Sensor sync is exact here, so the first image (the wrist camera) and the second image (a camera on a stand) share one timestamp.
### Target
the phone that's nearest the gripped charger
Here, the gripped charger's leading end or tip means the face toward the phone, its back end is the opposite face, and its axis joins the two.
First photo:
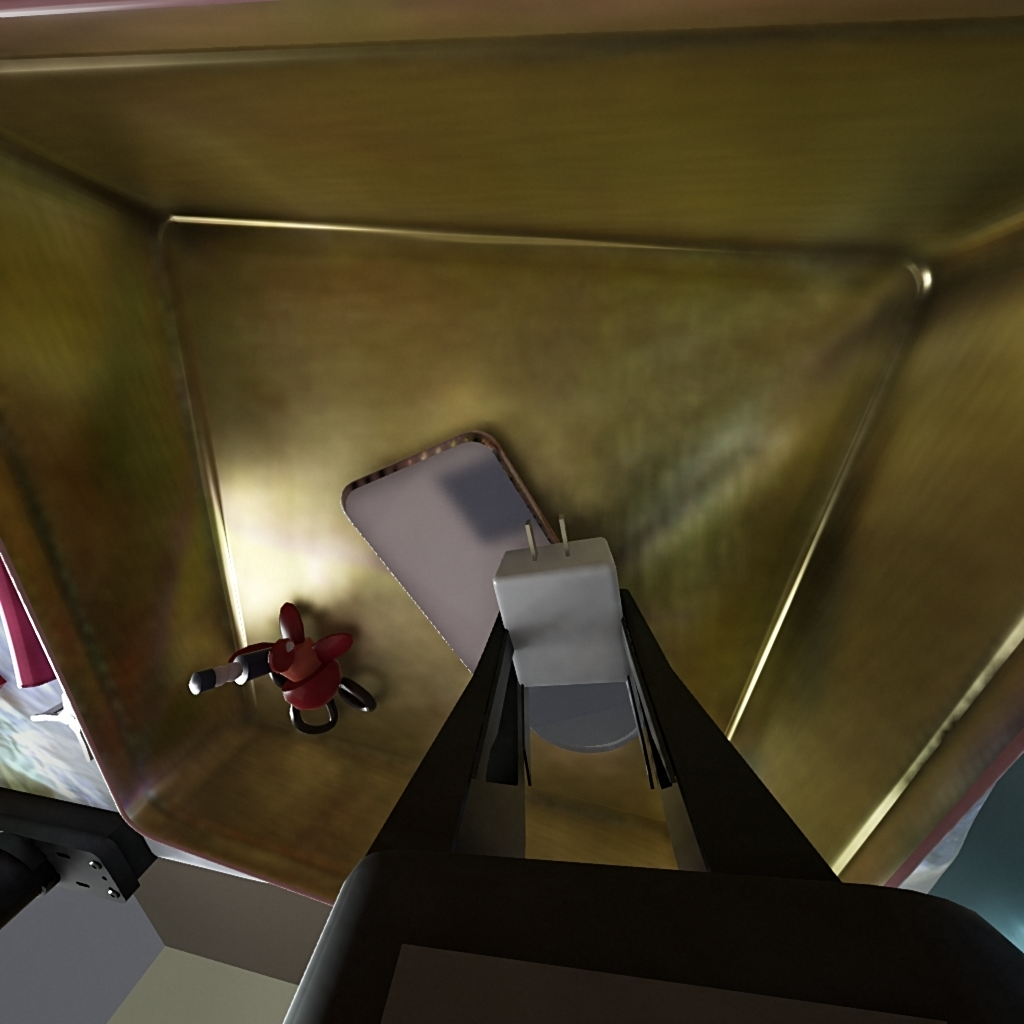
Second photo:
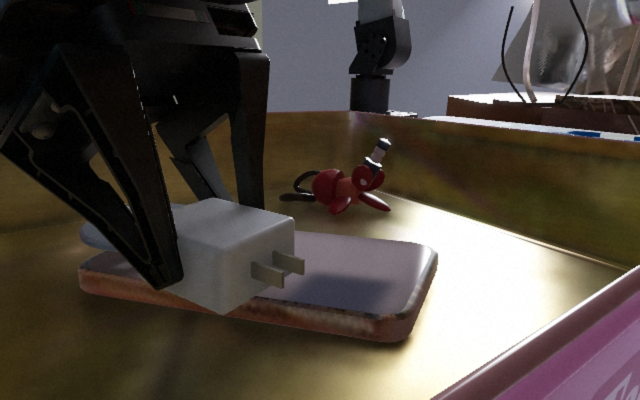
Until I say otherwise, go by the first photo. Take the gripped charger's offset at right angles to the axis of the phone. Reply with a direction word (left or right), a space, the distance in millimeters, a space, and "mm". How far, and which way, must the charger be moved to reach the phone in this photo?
left 29.6 mm
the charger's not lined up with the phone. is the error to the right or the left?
to the right
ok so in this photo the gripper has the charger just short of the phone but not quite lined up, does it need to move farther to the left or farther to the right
farther to the left
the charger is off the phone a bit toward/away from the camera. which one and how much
toward, 12.3 mm
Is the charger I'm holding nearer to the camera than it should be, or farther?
It's nearer than it should be.
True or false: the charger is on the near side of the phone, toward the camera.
True
